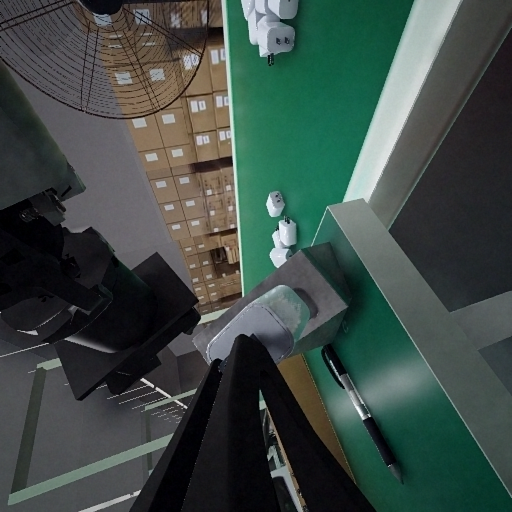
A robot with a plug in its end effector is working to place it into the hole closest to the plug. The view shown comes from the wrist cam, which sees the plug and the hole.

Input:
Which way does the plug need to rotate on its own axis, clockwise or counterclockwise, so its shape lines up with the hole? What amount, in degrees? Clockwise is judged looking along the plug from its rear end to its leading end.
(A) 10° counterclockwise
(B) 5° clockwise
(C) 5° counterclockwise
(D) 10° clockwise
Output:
B

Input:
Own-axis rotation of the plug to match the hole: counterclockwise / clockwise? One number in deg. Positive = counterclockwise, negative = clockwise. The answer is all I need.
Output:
-5

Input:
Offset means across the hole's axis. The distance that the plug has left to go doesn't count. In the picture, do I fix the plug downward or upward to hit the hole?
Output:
Fix it downward in the picture.

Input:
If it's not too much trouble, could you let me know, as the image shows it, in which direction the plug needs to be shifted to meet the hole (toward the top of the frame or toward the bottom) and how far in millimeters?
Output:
Toward the bottom of the frame, 21 mm

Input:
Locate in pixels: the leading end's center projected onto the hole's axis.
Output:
(263, 350)

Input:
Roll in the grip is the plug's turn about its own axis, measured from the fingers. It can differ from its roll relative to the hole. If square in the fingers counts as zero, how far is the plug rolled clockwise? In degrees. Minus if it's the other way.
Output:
-6

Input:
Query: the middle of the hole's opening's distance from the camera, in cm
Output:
23.8 cm

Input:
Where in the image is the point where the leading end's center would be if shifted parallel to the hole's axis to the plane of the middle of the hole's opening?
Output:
(299, 291)

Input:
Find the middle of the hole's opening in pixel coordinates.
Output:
(291, 312)

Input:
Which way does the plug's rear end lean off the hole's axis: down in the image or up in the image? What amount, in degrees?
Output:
0°

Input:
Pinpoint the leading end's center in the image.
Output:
(274, 318)

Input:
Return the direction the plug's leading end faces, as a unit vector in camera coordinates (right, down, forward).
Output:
[0.36, -0.07, 0.93]

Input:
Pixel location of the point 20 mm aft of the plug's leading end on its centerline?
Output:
(263, 330)

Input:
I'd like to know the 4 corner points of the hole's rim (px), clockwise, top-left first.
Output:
(261, 312), (299, 283), (323, 312), (282, 340)

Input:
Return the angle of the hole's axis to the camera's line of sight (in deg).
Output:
21

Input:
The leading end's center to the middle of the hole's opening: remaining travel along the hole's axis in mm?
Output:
Unclear from this far: roughly 67 to 92 mm. A closer look would settle it.
